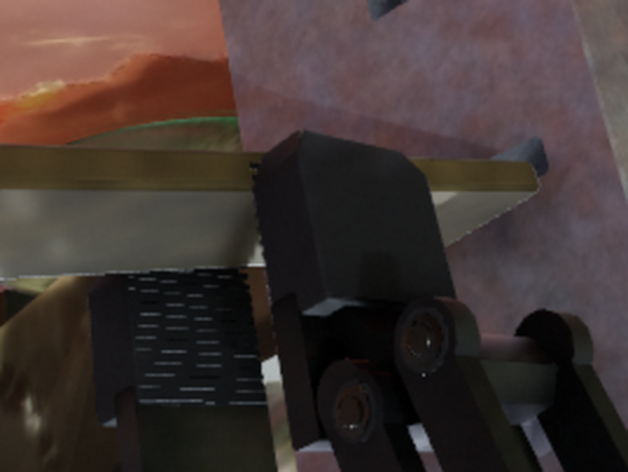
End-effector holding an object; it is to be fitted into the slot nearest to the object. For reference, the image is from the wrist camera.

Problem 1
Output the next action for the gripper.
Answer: Tilt the object's back end 7° up in the image, pivoting on its leading end. Roll it 4° clockwise, as seen from its back end. Move the object 3.3 mm up in the image and 3.8 mm farther from the camera. Then push it straight in.
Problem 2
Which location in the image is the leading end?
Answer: (479, 210)
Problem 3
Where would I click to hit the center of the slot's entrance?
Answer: (476, 185)
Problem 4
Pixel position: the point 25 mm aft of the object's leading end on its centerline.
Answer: (347, 212)
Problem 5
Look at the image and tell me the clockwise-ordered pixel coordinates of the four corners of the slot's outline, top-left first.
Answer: (409, 198), (540, 133), (550, 171), (417, 234)
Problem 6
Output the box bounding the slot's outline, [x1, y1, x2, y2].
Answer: [409, 133, 550, 234]
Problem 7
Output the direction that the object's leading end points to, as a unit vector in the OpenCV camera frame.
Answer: [0.70, 0.02, 0.71]
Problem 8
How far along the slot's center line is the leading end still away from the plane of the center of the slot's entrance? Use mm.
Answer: 3.2 mm
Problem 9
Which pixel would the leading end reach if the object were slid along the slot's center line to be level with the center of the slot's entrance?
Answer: (493, 213)
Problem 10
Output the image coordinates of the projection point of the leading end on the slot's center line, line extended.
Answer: (462, 182)
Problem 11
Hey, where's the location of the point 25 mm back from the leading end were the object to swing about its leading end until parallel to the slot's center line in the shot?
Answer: (353, 186)
